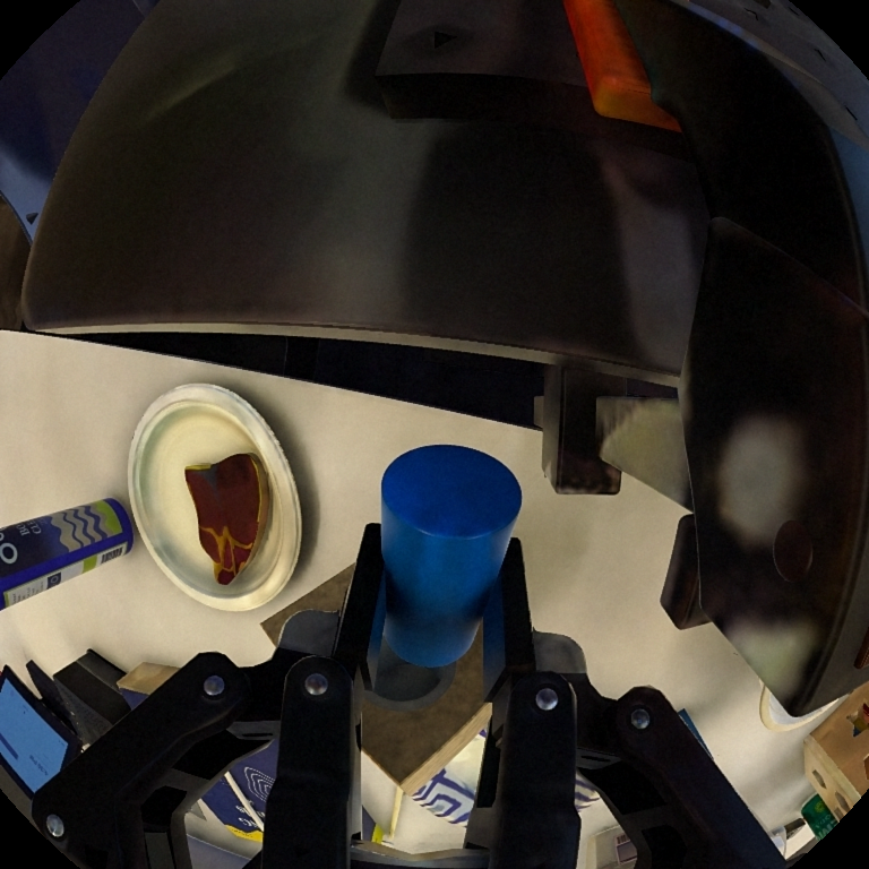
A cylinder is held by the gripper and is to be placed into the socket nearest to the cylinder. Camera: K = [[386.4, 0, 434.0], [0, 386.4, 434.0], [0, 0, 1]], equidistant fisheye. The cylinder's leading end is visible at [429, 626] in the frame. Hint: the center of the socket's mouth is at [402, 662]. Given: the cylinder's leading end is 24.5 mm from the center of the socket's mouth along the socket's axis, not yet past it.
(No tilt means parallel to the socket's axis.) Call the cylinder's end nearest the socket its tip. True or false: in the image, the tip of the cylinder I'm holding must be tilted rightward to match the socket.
True
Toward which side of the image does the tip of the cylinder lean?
Left
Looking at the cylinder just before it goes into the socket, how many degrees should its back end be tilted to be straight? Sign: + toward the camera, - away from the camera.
-3°
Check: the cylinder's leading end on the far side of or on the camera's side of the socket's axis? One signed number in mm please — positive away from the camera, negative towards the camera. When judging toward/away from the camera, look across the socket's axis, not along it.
0.1
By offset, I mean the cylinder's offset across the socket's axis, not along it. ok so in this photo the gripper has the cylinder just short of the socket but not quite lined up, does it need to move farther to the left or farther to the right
farther to the left
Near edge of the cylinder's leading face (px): [435, 667]
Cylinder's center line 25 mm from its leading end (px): [436, 582]
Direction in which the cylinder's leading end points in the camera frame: [-0.08, 0.83, 0.54]
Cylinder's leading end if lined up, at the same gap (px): [395, 630]
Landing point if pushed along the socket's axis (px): [431, 658]
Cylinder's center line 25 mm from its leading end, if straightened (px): [426, 580]
